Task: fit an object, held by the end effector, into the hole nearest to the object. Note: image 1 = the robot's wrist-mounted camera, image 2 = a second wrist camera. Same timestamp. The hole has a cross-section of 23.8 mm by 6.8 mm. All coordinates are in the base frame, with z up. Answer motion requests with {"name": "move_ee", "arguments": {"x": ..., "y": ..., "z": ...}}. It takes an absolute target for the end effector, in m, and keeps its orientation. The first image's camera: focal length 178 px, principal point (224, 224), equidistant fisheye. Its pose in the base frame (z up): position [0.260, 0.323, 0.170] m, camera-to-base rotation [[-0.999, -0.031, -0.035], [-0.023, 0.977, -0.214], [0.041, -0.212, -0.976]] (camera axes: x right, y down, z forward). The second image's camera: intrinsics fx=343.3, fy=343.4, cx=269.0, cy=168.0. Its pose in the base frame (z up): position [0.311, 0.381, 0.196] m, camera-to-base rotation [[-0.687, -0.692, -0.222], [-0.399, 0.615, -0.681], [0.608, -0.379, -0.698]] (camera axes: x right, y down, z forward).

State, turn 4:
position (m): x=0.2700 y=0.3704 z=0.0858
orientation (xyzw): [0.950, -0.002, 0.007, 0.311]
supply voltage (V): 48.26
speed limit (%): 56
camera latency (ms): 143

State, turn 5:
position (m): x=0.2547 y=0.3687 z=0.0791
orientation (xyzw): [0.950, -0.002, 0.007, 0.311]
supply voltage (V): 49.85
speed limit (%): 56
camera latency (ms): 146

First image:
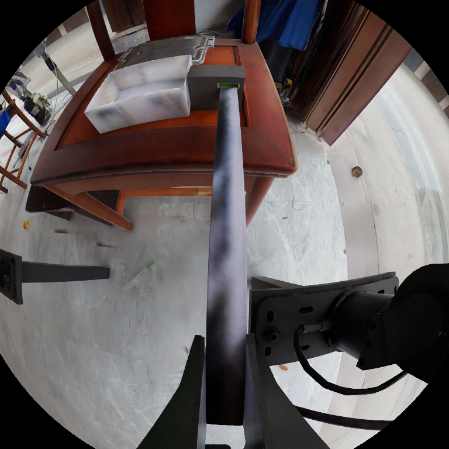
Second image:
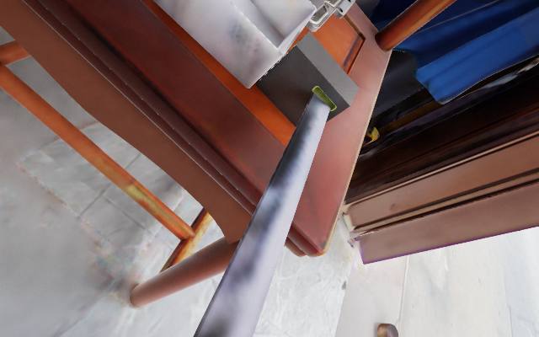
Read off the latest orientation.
[0.950, -0.002, 0.007, 0.311]
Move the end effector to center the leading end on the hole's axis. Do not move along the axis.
{"name": "move_ee", "arguments": {"x": 0.2549, "y": 0.3687, "z": 0.0827}}
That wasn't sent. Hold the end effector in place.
{"name": "move_ee", "arguments": {"x": 0.2547, "y": 0.3687, "z": 0.0791}}
